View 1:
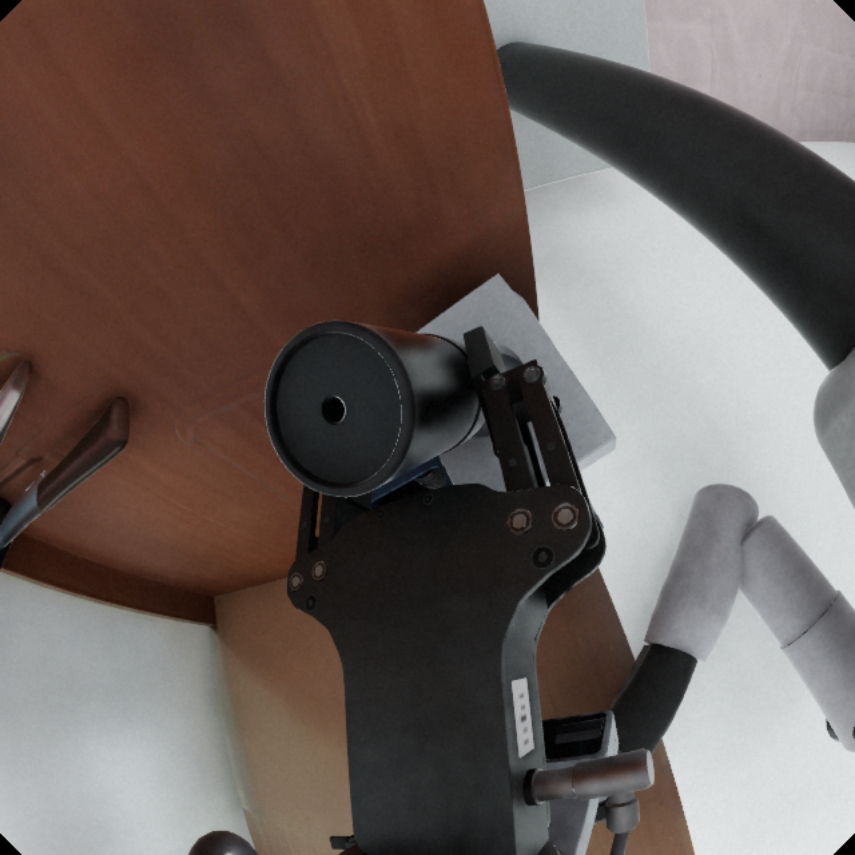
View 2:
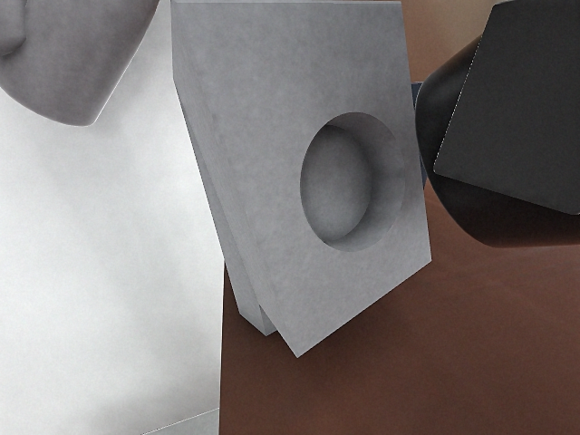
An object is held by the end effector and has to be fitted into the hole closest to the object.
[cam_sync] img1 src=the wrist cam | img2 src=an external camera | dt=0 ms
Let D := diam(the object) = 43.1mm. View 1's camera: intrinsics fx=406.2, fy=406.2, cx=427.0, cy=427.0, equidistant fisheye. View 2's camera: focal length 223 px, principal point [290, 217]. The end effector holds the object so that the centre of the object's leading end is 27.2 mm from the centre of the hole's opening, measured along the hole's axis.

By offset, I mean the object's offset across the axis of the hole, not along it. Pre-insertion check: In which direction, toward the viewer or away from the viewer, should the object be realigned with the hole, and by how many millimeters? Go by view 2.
Toward the viewer, 10 mm
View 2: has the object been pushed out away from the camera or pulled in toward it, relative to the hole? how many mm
pushed out away from the camera, 10 mm
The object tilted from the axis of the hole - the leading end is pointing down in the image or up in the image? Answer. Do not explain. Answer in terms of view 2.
Down
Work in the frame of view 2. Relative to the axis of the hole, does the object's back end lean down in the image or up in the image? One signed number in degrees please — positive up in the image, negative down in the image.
18.3
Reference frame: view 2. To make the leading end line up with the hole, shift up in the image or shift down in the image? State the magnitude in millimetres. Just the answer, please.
Down, 6 mm
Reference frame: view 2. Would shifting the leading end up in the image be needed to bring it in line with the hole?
No
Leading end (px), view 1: [437, 393]
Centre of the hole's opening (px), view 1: [479, 387]
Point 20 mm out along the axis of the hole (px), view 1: [463, 375]
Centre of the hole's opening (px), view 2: [359, 185]
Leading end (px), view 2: [477, 155]
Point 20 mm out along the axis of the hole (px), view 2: [419, 184]
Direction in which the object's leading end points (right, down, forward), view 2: [-0.41, 0.19, 0.89]
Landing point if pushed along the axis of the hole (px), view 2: [382, 165]
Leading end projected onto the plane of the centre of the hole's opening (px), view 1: [462, 408]
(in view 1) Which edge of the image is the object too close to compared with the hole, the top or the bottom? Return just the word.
bottom
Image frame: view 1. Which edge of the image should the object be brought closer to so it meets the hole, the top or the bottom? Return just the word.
top
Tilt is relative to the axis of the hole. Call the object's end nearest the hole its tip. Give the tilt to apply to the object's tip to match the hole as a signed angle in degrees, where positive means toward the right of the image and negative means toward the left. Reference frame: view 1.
+4.4°
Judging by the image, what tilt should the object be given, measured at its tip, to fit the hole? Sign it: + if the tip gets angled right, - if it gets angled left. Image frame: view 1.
4.4°
